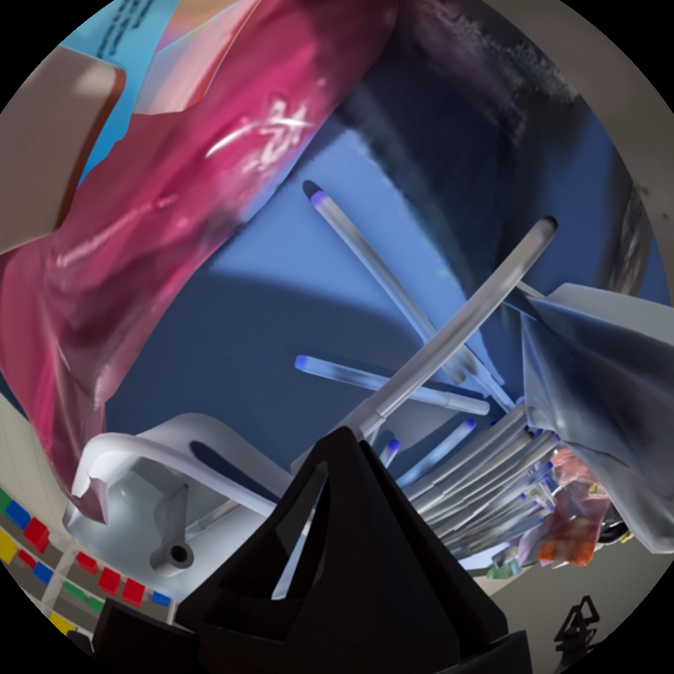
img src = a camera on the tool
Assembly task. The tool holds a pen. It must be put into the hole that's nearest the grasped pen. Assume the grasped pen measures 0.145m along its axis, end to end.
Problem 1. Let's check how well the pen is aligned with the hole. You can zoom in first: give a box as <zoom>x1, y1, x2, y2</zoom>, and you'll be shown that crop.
<zoom>120, 350, 440, 670</zoom>
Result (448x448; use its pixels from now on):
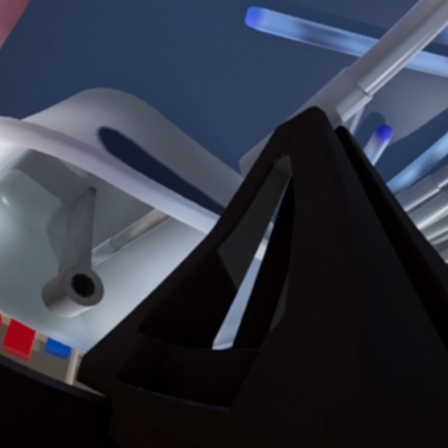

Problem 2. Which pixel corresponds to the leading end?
(249, 173)

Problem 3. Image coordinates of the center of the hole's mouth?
(83, 285)

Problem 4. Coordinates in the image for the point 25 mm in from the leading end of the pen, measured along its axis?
(311, 123)

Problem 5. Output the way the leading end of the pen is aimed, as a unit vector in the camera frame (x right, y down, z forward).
[-0.70, 0.70, 0.14]

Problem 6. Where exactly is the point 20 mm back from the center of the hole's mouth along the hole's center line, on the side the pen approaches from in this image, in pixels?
(99, 275)

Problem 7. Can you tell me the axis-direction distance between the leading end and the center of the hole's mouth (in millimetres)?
129 mm

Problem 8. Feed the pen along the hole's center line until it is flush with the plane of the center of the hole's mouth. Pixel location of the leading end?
(76, 289)

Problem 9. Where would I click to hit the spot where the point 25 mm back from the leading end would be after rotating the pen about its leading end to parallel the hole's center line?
(311, 124)

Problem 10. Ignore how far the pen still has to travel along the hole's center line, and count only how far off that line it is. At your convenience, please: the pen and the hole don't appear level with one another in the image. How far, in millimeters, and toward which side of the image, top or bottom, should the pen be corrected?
Toward the top, 5 mm

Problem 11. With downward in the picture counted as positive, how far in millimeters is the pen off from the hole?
+5 mm

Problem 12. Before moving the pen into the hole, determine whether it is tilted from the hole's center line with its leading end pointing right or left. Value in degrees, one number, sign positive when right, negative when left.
0

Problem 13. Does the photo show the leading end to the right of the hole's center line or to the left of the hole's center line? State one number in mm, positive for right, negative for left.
-2

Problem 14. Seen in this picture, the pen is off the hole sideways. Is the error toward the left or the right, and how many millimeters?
Toward the left, 2 mm
